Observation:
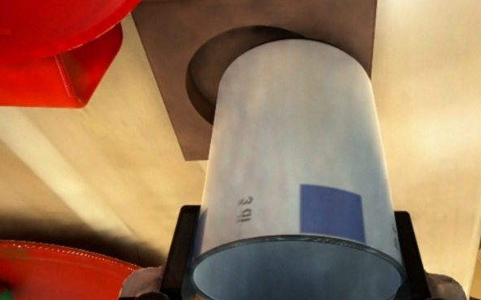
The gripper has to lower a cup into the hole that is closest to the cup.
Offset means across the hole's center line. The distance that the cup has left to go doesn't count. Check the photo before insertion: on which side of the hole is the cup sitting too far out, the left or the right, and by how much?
The right, 15.2 mm
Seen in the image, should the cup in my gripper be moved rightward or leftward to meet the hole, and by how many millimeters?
Leftward, 15.2 mm
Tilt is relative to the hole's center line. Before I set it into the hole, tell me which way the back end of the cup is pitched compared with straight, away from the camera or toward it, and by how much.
Away from the camera by 4°
